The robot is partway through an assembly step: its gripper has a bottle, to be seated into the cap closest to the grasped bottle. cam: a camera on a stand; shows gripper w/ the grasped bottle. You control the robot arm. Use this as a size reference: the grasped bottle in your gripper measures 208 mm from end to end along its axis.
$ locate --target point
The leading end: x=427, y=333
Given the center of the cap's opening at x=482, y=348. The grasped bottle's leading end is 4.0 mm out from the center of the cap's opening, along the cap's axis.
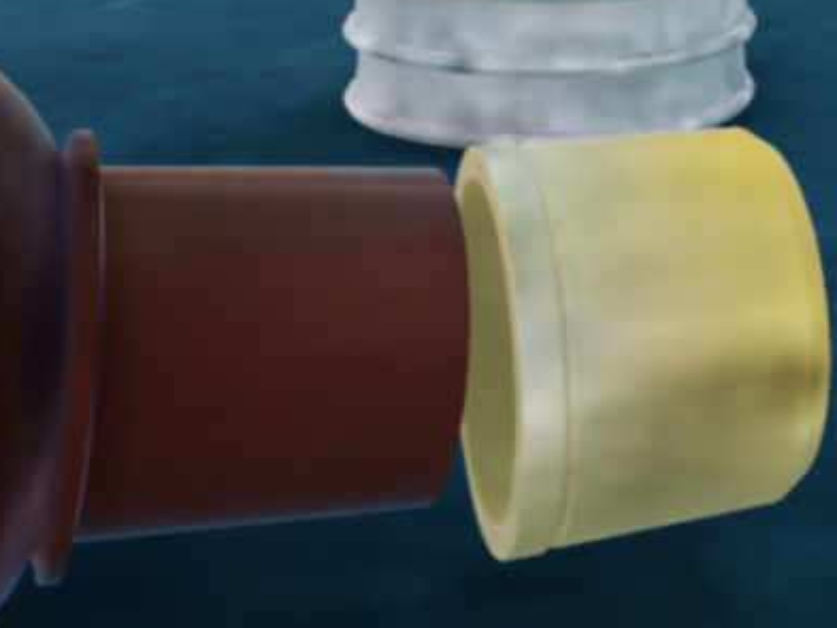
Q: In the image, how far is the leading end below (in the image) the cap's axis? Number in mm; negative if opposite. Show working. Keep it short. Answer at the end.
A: Leading end at x=427, y=333, cap at x=482, y=348
Gap along the axis ≈ 4.0 mm
Pushed straight in, it lands at x=481, y=325
Its miss has a component of 22.9 px toward the top of the picture
Scale that way ≈ 13.3 px/mm
Offset = 22.9 / 13.3 = 1.7 mm
So: -1.7
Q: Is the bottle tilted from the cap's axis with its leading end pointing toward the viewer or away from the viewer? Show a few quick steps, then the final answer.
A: If it were straight, the bottle would be seen about 83° from end-on
It's seen about 76° from end-on
Its tail end leans 83 - 76 = 7° toward the viewer, so its leading end points away from the viewer
So: away
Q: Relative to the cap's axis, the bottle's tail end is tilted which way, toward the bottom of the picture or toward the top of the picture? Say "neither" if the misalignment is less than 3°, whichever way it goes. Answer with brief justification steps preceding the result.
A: Leading end at x=427, y=333
20 mm back along its center line: x=132, y=350
If it were straight, that would be at x=130, y=374
The difference has a component of 23.6 px toward the top of the picture
At about 14.63 px/mm, that's 23.6 / 14.63 = 1.6 mm
Its tail end leans asin(1.6 / 20) = 5° that way, so its leading end points toward the bottom of the picture
So: up
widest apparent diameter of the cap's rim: 347 px
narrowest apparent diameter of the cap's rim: 56 px
